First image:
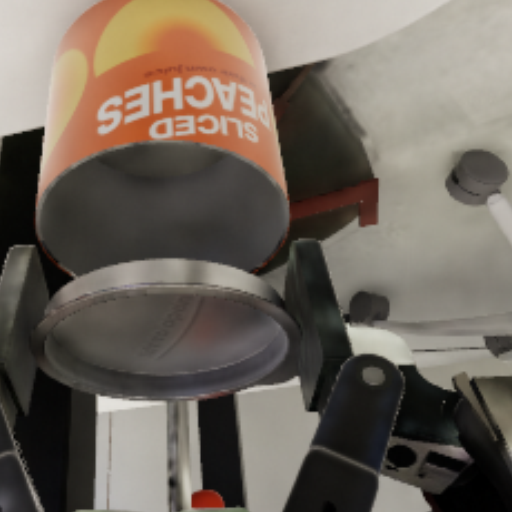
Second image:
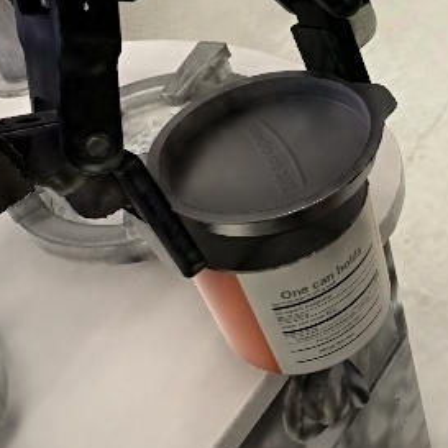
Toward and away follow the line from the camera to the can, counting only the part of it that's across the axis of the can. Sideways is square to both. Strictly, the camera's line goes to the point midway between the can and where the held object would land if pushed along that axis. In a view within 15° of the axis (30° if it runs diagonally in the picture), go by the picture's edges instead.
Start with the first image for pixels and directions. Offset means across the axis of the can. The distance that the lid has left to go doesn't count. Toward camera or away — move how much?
10.9 mm toward the camera.
